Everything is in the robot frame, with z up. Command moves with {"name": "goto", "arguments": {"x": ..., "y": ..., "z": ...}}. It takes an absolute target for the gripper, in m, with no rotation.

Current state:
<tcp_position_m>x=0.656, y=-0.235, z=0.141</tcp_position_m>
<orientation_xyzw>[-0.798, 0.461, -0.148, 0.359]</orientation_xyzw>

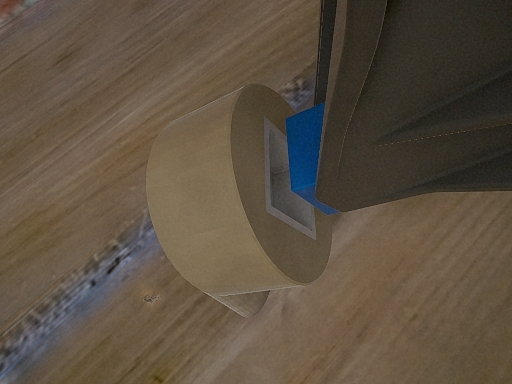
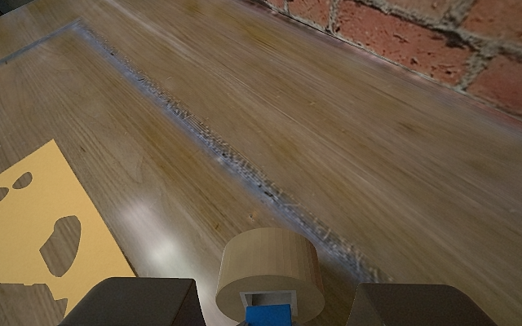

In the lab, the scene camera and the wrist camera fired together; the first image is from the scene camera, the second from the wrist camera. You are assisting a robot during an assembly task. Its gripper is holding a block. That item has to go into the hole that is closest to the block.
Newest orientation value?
[-0.798, 0.461, -0.148, 0.359]

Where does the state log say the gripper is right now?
x=0.656, y=-0.235, z=0.141
